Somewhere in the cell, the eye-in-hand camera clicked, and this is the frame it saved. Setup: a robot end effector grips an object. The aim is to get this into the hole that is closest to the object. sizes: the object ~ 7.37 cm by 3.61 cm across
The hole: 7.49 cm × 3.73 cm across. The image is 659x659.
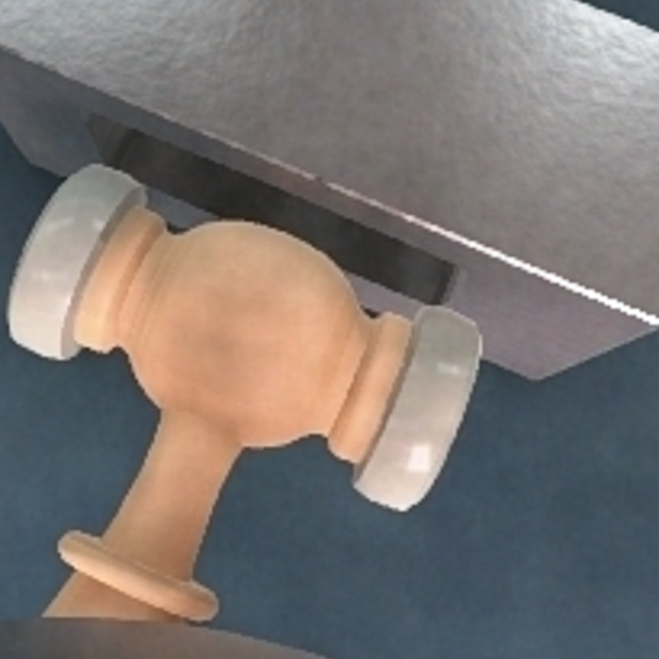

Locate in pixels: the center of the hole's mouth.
[270, 214]

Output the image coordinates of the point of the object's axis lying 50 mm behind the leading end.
[163, 515]

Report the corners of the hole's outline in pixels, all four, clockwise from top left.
[74, 101], [476, 271], [438, 311], [106, 169]

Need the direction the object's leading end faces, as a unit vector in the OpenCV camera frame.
[0.39, -0.87, 0.32]

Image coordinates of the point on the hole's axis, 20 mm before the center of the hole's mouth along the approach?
[225, 310]

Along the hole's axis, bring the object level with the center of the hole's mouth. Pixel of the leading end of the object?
[298, 207]

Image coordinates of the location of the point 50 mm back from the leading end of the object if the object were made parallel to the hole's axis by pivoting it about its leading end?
[160, 513]

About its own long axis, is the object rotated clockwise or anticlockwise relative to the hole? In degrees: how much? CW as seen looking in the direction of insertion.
Clockwise, 1 deg

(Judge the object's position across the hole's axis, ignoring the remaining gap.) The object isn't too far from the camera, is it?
No, it isn't.

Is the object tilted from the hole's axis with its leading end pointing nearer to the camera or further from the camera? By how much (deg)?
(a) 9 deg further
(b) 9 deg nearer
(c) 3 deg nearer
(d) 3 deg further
d

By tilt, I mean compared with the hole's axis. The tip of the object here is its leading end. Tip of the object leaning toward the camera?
No
